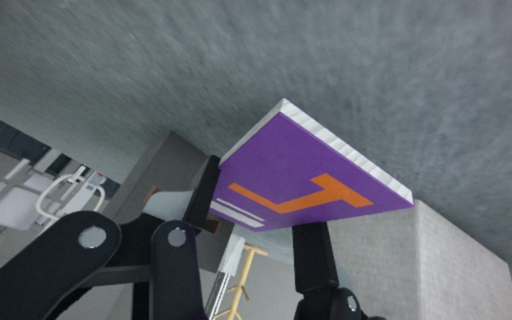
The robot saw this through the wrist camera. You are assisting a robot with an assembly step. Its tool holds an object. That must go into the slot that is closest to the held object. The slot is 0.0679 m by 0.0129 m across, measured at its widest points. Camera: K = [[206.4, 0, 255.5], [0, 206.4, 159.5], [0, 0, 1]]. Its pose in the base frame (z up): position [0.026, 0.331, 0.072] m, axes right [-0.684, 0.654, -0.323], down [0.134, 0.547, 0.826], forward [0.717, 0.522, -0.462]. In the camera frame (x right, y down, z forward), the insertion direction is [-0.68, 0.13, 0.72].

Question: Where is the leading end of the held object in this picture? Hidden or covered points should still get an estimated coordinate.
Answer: (223, 212)
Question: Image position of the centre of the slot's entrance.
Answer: (187, 212)
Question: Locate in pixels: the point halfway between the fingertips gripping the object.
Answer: (263, 187)
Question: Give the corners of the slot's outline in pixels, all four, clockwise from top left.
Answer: (156, 187), (219, 221), (214, 234), (147, 202)
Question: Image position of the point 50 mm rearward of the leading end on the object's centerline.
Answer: (257, 198)
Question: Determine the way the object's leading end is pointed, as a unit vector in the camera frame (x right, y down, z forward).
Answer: [-0.51, 0.36, 0.78]
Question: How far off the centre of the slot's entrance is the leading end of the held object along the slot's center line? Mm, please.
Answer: 43.4 mm
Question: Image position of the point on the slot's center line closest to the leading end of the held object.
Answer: (214, 215)
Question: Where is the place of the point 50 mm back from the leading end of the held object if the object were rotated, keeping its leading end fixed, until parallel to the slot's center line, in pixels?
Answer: (273, 217)
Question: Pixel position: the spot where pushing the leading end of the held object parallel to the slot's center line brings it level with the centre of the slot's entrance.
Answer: (195, 210)
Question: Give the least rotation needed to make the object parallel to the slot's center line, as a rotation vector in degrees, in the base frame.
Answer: [0, 6, -16]
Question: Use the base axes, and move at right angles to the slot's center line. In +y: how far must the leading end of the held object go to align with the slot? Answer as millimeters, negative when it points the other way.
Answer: -5.8
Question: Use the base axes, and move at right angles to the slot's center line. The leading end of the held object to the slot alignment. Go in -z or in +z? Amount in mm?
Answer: +z, 4.9 mm
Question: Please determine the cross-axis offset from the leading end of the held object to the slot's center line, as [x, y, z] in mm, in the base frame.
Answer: [0.0, -5.8, 4.9]
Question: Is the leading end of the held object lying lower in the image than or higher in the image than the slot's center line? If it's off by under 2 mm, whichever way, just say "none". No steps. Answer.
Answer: Higher
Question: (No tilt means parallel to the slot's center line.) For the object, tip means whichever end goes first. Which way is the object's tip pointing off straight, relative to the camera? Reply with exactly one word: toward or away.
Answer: away
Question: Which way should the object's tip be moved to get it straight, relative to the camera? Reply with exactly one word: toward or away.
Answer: toward
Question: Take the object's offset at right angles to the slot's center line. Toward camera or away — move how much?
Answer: 7.1 mm toward the camera.
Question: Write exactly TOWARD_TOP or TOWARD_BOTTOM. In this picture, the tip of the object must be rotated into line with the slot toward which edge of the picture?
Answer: TOWARD_TOP
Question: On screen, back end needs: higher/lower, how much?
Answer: Lower, 10°
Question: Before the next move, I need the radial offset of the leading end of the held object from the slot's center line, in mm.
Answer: 7.6 mm
